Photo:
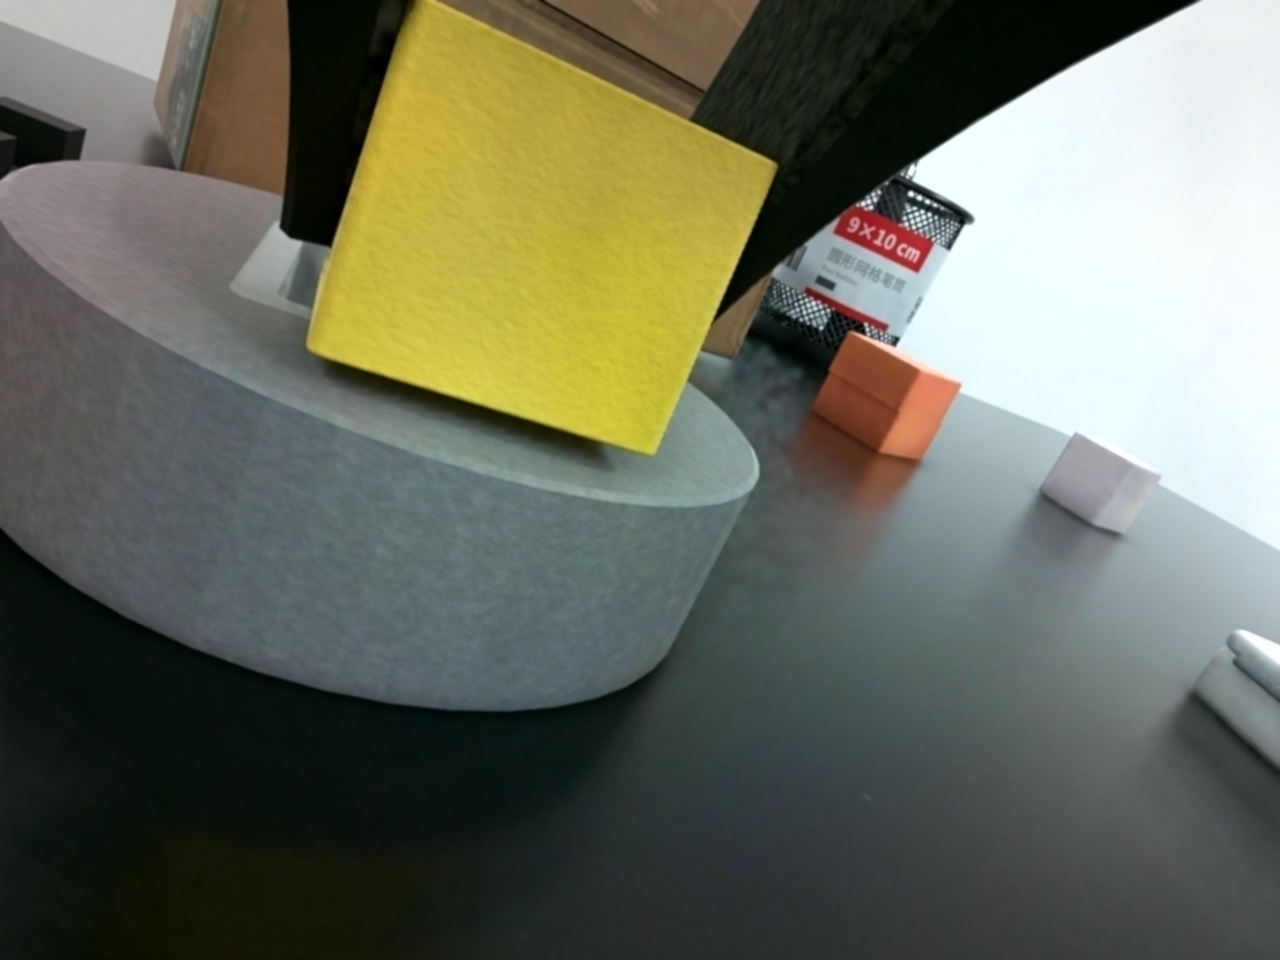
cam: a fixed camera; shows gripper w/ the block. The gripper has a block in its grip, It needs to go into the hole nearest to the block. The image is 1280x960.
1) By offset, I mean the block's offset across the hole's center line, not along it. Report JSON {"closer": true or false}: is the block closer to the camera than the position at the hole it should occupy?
{"closer": true}

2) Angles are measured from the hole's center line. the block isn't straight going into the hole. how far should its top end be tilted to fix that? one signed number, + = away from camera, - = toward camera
-2°

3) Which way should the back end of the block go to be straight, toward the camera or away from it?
Toward the camera, by 2°.

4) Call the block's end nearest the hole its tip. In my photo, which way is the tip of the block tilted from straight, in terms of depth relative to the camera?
Toward the camera

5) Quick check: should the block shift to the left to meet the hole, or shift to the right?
It should shift to the left.

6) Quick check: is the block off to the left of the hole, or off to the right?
It's off to the right.
